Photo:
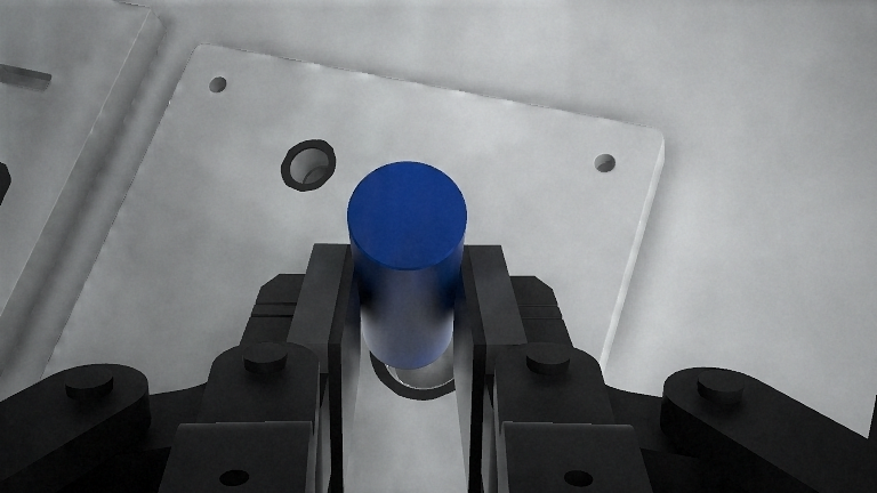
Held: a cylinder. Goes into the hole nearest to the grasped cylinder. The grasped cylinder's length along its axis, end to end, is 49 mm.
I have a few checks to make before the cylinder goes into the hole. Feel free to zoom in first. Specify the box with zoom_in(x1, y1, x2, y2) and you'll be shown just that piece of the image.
zoom_in(170, 160, 480, 470)
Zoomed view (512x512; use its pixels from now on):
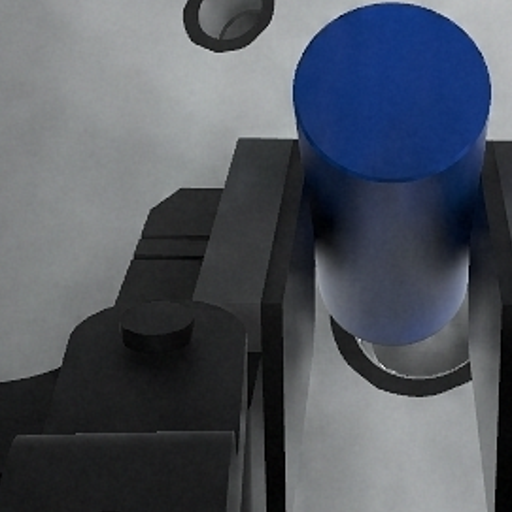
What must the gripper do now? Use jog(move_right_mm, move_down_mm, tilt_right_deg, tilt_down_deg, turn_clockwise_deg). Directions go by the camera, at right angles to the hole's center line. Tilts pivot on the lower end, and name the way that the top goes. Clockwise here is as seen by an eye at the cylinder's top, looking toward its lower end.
jog(-0.5, -1.9, -13, -1, 0)
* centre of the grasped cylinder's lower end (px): (393, 275)
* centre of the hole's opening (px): (423, 306)
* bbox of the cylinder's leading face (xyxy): [318, 205, 467, 347]
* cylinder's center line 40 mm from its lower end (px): (392, 132)
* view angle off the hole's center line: 22 degrees
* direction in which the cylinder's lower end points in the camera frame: [-0.03, 0.38, 0.93]
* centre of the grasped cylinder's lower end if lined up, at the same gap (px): (388, 258)
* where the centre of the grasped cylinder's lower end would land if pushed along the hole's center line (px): (427, 322)
